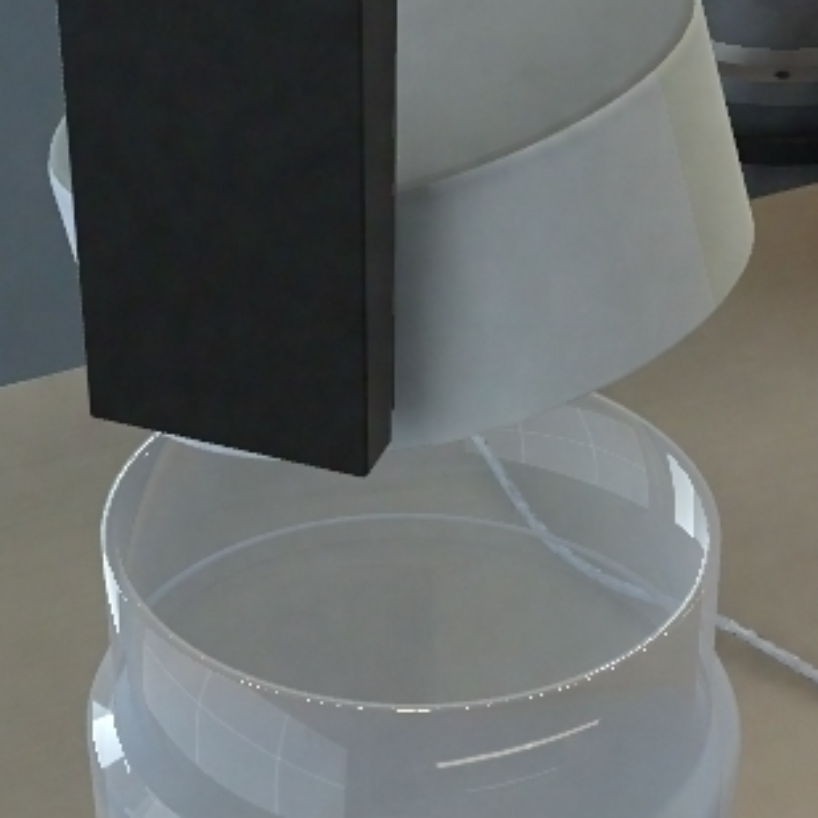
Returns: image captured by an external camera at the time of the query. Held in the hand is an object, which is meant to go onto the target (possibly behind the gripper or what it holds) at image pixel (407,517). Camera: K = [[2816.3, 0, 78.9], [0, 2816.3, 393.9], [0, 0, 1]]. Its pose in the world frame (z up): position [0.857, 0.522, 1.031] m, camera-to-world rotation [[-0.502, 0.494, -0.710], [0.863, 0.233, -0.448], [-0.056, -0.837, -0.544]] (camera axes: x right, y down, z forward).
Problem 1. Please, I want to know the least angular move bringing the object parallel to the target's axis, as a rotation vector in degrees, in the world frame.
[-15, -1, 0]
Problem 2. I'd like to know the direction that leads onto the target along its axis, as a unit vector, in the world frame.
[0.00, 0.00, -1.00]
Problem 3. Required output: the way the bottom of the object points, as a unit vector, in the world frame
[-0.02, 0.25, -0.97]
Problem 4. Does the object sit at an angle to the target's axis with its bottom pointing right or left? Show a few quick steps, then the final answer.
Bottom at x=426, y=291
10 mm back along its center line: x=404, y=208
If it were straight, that would be at x=427, y=210
The difference has a component of 22.9 px left
At about 9.6 px/mm, that's 22.9 / 9.6 = 2.4 mm
Its top leans asin(2.4 / 10) = 14° that way, so its bottom points right
Answer: right
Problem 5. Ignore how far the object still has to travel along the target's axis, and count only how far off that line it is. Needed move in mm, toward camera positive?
17.3 mm
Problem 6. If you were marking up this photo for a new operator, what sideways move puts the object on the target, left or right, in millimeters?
Left, 1.7 mm
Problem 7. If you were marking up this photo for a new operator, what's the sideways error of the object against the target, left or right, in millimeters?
Right, 1.7 mm
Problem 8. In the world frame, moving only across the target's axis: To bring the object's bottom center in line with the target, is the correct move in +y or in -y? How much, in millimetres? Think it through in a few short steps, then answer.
Move right ≈ -1.7 mm, along [-0.41, 0.91, 0.00]
Move away from the camera ≈ -17.3 mm, along [-0.91, -0.41, 0.00]
y: -1.7 × 0.91 + -17.3 × -0.41 = 5.5 mm
Answer: +y, 5.5 mm
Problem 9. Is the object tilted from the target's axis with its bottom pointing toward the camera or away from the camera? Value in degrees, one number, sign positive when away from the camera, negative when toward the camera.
-5
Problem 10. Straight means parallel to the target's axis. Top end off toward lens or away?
away
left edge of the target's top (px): x=99, y=512
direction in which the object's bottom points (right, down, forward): [0.28, 0.86, 0.43]
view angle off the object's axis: 65°
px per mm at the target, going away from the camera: 5.6
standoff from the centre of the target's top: 17.2 mm
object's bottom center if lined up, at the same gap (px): x=408, y=380
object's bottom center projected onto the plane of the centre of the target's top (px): x=424, y=426
